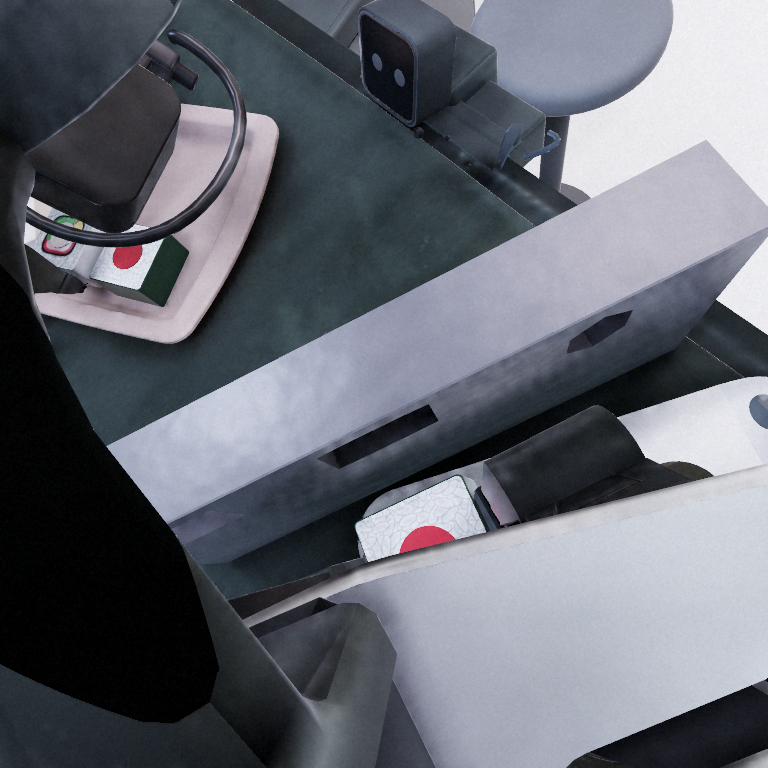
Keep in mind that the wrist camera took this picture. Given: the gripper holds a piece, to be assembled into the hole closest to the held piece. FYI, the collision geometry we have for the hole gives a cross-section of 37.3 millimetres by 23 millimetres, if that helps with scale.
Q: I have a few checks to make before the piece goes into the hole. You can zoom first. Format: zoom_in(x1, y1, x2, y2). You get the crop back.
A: zoom_in(200, 320, 480, 600)
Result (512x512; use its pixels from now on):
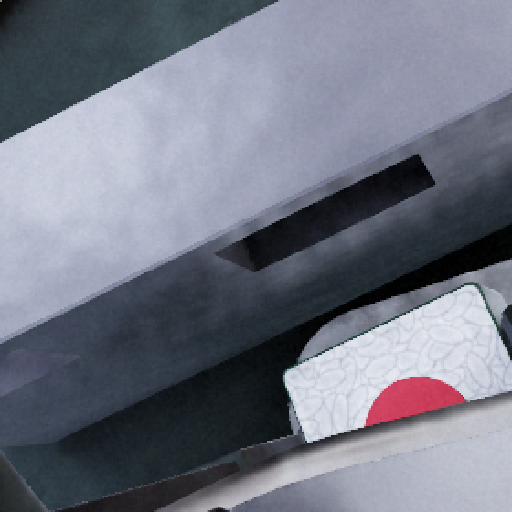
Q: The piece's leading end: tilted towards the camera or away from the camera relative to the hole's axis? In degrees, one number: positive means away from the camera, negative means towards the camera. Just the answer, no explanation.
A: -1
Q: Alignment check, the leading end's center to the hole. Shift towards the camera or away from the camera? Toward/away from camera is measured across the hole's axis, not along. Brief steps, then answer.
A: Leading end at (392, 327), hole at (330, 217)
Gap along the axis ≈ 20.5 mm
Pushed straight in, it lands at (345, 221)
Its miss has a component of 10.0 px away from the camera
Scale that way ≈ 1.54 px/mm
Offset = 10.0 / 1.54 = 6.5 mm
Answer: towards
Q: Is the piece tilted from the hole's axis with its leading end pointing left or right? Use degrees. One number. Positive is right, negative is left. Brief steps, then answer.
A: Leading end at (392, 327)
10 mm back along its center line: (416, 384)
If it were straight, that would be at (417, 383)
The difference has a component of 1.0 px left
At about 5.99 px/mm, that's 1.0 / 5.99 = 0.2 mm
Its back end leans asin(0.2 / 10) = 1° that way, so its leading end points right
Answer: 1
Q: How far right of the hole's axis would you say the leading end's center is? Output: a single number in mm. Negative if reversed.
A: 2.2
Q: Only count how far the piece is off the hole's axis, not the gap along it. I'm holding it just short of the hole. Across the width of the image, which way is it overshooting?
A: To the right.
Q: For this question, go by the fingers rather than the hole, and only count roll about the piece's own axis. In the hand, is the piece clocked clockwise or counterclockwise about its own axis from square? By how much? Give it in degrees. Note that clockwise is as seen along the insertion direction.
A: counterclockwise, 5°
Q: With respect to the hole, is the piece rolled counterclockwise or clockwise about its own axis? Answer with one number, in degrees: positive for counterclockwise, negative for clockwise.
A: 6
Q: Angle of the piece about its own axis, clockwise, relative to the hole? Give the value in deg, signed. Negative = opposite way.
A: -6
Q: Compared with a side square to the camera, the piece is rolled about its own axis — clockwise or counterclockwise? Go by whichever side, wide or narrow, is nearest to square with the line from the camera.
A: counterclockwise
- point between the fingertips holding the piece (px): (412, 397)
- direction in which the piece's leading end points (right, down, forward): [-0.37, -0.86, 0.36]
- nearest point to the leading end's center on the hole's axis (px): (378, 327)
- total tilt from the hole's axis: 1°
